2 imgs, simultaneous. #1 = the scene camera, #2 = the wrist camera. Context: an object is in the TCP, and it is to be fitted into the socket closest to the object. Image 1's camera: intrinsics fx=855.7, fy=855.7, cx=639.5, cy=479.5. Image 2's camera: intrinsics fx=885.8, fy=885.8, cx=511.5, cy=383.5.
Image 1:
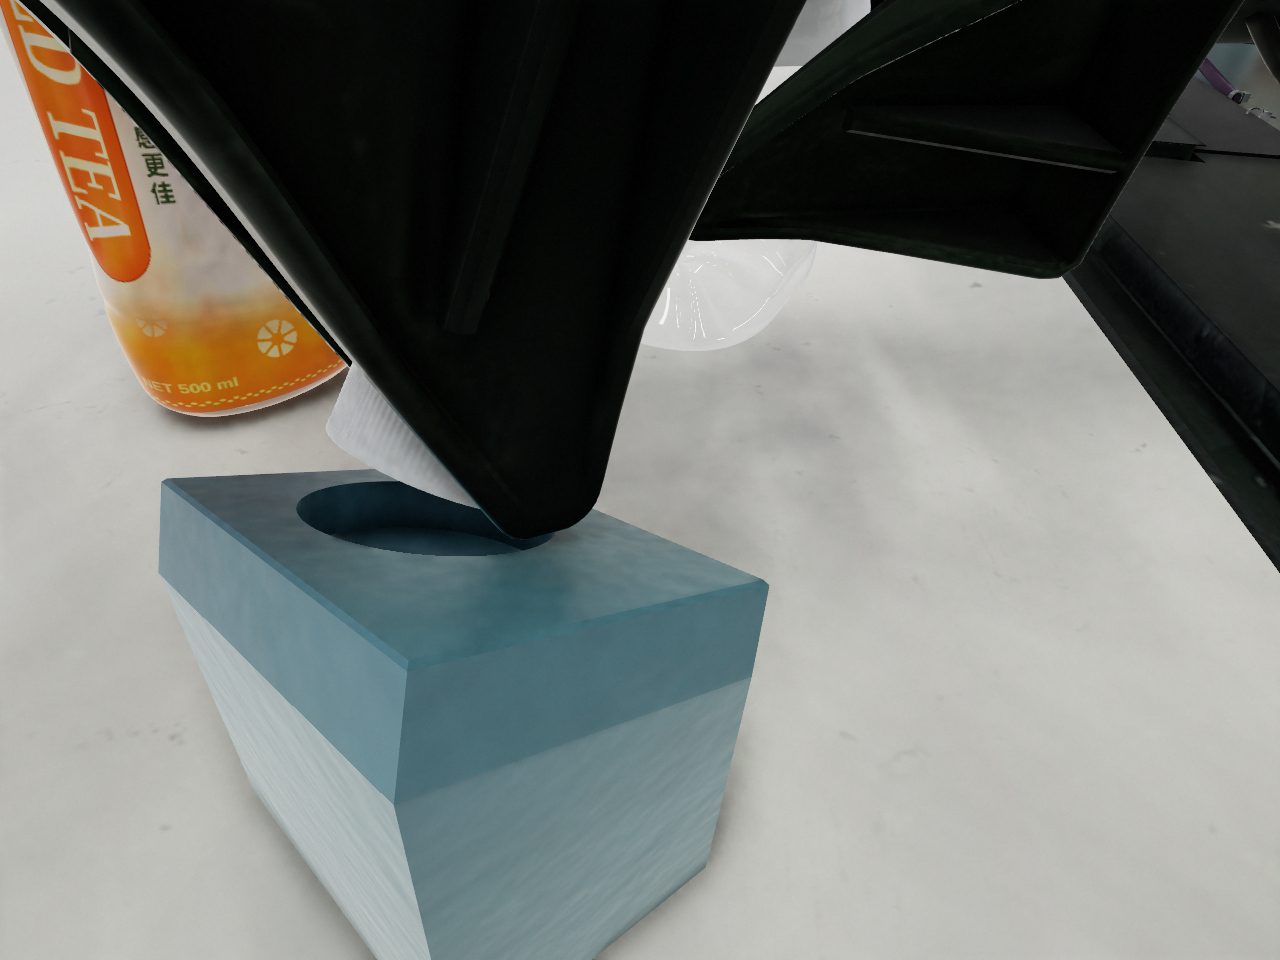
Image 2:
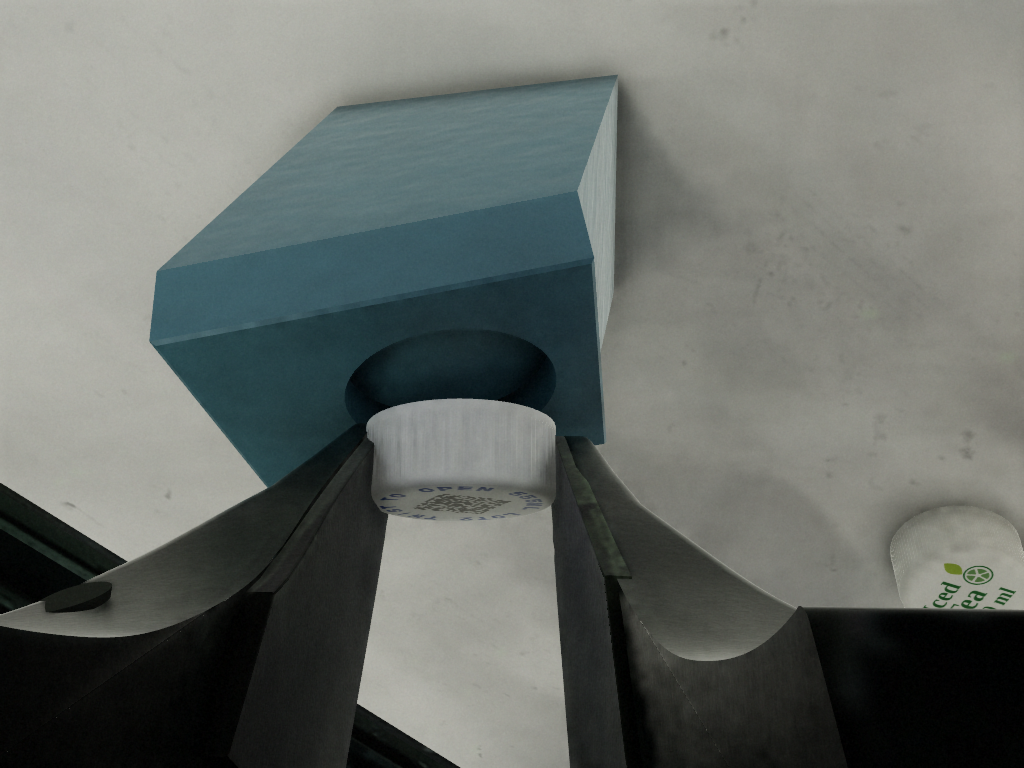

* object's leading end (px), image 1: (435, 466)
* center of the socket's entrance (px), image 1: (431, 514)
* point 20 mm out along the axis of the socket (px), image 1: (446, 370)
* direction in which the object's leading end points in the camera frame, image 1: [-0.41, 0.90, 0.14]
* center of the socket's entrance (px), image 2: (452, 393)
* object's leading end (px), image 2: (461, 428)
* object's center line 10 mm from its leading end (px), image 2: (461, 489)
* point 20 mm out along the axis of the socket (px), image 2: (465, 502)
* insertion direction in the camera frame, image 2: [-0.14, -0.83, 0.55]
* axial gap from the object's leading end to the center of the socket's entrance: 7 mm
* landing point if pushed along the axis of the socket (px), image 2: (457, 394)
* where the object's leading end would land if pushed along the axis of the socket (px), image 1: (430, 512)

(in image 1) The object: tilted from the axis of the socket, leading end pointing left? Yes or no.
yes

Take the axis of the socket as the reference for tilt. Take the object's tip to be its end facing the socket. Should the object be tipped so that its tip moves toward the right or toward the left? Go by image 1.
Its tip should move toward the right.

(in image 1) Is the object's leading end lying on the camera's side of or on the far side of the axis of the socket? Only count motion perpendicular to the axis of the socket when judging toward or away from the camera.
far side

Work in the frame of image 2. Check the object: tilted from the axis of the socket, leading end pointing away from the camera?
no
